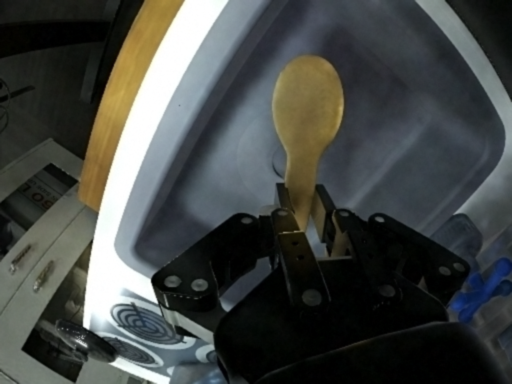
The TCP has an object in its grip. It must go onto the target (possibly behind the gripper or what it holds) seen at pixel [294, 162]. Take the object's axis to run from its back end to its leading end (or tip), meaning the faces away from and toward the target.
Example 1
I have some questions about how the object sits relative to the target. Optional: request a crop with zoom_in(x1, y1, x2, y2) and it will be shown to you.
zoom_in(130, 30, 440, 340)
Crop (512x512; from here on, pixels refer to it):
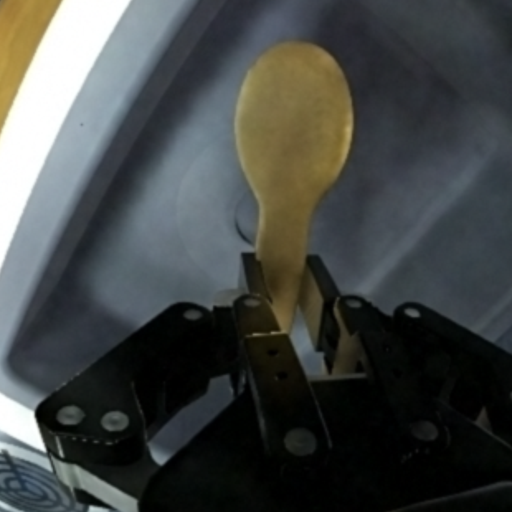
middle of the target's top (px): (271, 219)
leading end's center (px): (276, 253)
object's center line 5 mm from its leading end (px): (278, 259)
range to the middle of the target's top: 21.2 cm
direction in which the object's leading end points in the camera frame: [0.05, -0.49, 0.87]
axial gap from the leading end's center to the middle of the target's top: 47 mm
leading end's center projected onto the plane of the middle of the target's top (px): (268, 206)

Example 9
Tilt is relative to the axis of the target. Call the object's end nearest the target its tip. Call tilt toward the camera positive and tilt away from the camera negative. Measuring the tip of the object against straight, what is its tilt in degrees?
-1.9°

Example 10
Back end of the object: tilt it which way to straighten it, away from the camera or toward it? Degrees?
Away from the camera, 1.9°

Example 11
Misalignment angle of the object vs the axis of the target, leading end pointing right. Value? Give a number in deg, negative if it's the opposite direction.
-1.2

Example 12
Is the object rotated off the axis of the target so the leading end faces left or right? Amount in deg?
left, 1.2 degrees

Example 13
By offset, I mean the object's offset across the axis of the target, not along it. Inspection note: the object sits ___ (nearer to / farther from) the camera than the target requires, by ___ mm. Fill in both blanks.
Nearer to, 7 mm

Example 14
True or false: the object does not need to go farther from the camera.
False

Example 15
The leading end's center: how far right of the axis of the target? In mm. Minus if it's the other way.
0
